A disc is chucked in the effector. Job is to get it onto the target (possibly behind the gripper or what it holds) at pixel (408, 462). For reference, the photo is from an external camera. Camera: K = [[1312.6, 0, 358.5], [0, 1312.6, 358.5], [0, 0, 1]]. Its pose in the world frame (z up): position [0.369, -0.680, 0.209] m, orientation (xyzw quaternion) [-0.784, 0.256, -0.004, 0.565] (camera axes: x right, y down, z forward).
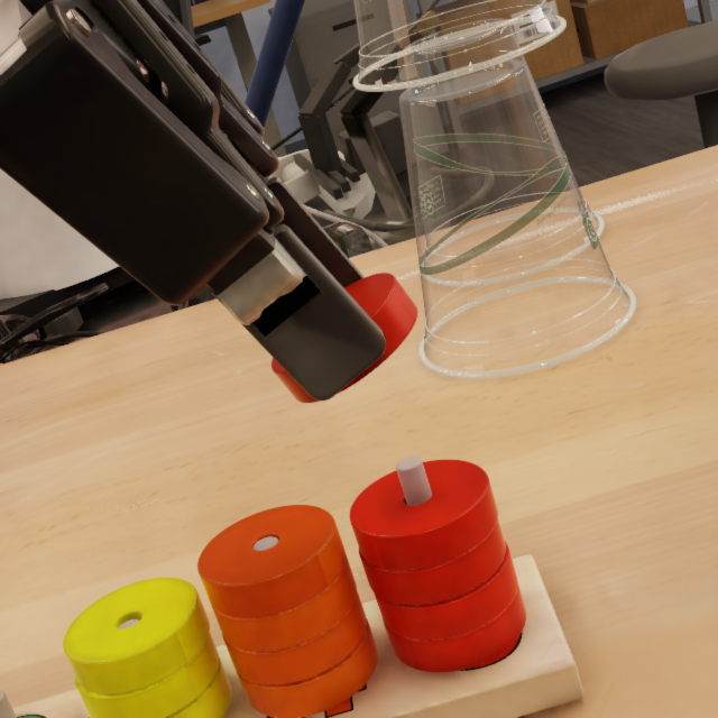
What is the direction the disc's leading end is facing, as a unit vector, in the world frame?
[0.30, -0.13, -0.94]
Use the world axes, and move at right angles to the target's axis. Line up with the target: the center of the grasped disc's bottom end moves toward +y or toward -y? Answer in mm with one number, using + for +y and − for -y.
-1.6
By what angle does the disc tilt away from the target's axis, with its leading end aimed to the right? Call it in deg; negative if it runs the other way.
19.3
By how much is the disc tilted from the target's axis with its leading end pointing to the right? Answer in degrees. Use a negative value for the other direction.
19.3
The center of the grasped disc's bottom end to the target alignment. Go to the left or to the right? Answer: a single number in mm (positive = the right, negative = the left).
4.0
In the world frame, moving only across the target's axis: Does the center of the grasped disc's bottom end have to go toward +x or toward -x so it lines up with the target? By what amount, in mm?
3.7 mm +x
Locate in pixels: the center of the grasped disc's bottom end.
(356, 352)
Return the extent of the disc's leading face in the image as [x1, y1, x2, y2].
[295, 303, 419, 404]
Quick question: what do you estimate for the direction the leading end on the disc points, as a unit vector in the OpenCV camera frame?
[0.58, 0.75, 0.31]
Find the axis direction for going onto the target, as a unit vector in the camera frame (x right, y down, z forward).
[0.28, 0.89, 0.36]
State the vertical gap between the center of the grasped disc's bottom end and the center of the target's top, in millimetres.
32.1
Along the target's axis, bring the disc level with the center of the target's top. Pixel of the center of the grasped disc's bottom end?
(392, 466)
